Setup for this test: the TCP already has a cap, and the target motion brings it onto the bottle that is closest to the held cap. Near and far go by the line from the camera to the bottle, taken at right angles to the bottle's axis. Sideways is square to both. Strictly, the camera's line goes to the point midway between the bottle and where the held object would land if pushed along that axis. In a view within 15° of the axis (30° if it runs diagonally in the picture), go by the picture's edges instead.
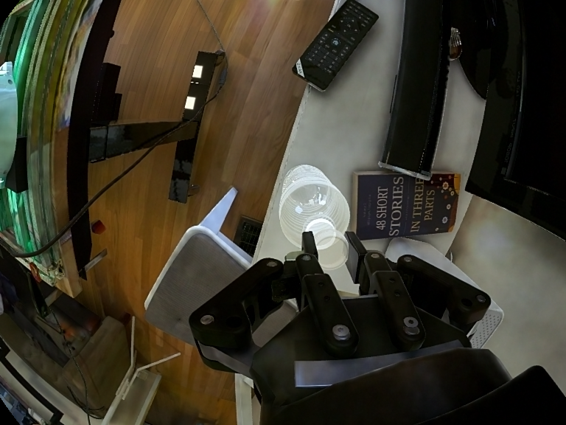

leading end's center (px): (328, 247)
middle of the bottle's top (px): (321, 236)
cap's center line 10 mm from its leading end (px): (330, 252)
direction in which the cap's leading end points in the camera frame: [0.01, -0.21, 0.98]
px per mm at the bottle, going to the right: 1.4
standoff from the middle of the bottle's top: 3.4 mm
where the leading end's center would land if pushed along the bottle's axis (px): (327, 245)
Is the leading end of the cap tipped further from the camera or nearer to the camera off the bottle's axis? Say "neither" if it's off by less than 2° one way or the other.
further
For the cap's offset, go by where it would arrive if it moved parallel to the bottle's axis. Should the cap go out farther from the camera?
No
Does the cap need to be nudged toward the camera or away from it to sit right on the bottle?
Toward it
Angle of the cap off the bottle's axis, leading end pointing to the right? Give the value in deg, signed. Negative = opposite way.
-3
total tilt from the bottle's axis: 6°
